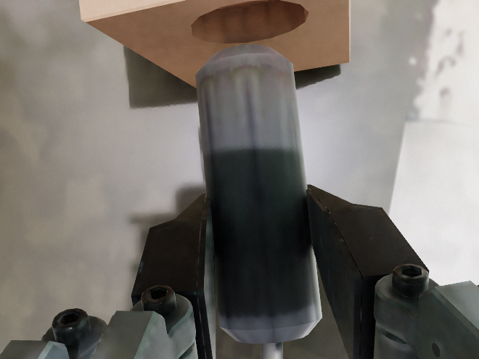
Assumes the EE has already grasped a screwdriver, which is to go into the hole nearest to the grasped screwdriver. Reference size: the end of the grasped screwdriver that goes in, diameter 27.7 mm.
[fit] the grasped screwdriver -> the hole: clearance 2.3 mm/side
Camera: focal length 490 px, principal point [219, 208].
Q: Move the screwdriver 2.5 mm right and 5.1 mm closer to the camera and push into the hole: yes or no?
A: No. Swing the screwdriver's rear end 7° farther from the camera, pivoting on its leading end. Then make that move, and push it straight in.

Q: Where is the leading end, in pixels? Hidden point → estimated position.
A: [243, 58]

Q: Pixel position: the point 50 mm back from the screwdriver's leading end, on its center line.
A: [258, 235]

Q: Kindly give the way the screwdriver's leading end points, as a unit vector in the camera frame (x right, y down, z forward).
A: [-0.08, -0.99, 0.08]

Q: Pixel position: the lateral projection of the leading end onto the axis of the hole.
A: [251, 52]

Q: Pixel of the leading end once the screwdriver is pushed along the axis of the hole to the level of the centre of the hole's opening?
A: [240, 31]

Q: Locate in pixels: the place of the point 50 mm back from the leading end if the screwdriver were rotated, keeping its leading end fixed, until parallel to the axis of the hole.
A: [261, 234]
